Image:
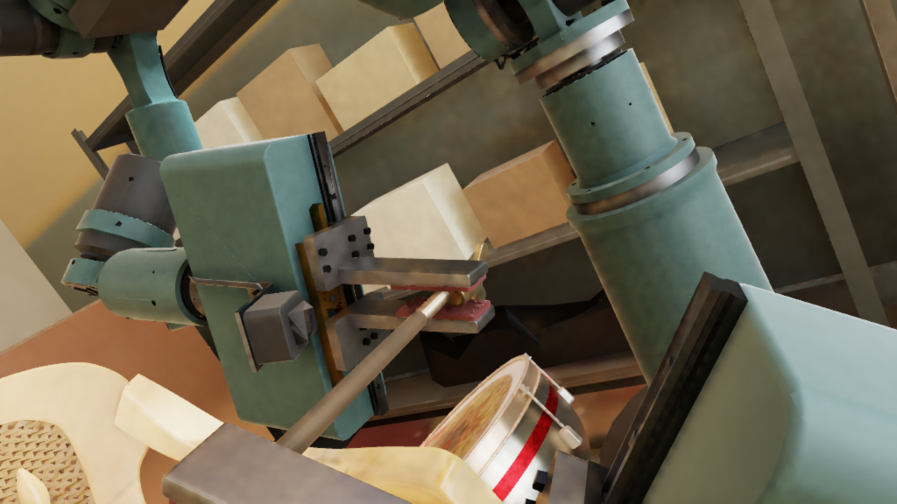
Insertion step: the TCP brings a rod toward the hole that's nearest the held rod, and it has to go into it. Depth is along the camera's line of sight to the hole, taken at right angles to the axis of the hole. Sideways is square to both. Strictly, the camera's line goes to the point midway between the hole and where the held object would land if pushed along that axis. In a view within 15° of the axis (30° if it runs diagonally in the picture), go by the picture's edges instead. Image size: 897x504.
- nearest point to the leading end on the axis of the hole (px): (453, 298)
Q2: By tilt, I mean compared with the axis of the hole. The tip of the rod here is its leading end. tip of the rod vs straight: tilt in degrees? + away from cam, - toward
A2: +8°
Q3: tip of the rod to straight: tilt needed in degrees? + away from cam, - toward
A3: -8°
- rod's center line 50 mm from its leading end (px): (391, 346)
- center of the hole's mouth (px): (454, 297)
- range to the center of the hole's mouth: 22.2 cm
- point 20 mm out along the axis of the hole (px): (431, 317)
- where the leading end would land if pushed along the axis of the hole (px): (444, 293)
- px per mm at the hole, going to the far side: 1.9
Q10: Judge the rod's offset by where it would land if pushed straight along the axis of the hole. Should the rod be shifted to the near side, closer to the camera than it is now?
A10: Yes
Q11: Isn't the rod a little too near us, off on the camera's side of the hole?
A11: No
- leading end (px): (443, 294)
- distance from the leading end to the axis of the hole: 4.7 mm
